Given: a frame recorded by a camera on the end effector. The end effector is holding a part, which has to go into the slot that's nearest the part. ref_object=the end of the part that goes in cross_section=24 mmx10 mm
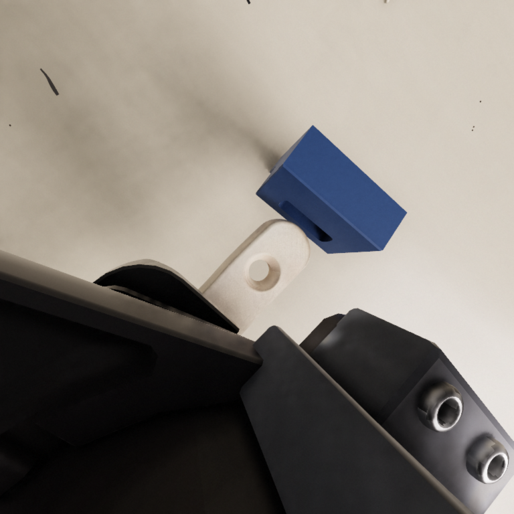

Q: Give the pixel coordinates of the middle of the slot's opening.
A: (304, 222)

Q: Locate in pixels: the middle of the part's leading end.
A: (299, 229)

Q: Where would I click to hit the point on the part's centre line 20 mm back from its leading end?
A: (264, 264)

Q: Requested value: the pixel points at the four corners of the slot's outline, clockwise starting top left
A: (276, 204), (285, 199), (334, 240), (321, 242)

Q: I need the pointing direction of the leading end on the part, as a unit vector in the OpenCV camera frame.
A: [0.70, -0.70, 0.11]

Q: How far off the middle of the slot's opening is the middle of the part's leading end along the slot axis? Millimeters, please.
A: 3.1 mm

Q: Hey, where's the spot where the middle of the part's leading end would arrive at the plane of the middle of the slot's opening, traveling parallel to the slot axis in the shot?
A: (303, 223)

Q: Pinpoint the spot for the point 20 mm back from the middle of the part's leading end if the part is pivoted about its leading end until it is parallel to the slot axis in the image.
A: (270, 269)

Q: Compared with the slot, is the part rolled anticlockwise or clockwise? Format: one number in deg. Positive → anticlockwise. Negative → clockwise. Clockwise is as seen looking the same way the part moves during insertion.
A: -7.8

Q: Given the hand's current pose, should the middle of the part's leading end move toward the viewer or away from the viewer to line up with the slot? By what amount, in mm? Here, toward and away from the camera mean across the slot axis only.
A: Toward, 2.2 mm

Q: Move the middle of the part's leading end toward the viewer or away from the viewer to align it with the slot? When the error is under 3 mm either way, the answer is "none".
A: none

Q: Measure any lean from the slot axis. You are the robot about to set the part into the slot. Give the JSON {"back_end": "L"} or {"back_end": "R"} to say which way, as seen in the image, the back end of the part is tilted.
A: {"back_end": "L"}

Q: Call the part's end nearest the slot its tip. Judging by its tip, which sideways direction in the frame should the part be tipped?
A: Left

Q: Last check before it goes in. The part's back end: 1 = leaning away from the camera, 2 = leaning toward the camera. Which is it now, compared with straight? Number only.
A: 1

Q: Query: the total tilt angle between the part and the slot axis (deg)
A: 8.9 degrees
